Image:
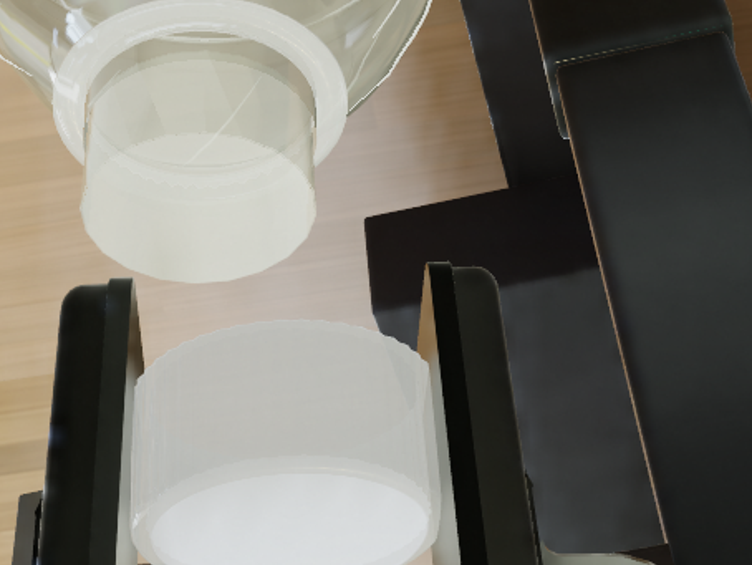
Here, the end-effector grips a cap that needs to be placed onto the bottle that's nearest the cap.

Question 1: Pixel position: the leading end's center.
[285, 398]
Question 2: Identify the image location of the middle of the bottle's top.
[199, 212]
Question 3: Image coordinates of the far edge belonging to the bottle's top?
[201, 284]
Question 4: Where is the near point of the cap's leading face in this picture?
[288, 317]
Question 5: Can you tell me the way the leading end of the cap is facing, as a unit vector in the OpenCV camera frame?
[-0.07, -0.73, 0.68]
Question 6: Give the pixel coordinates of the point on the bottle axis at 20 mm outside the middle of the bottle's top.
[196, 380]
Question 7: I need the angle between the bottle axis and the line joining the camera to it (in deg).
50
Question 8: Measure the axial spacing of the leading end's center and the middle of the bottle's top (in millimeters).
19
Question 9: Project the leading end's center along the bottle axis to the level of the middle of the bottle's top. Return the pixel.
[280, 240]
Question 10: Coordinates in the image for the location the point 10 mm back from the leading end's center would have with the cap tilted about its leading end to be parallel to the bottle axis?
[288, 493]
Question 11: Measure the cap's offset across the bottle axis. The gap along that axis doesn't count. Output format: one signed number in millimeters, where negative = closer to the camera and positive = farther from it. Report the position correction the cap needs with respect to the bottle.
-5
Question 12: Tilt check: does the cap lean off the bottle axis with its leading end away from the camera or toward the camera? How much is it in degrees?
5° toward
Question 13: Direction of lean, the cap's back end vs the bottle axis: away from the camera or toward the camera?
away
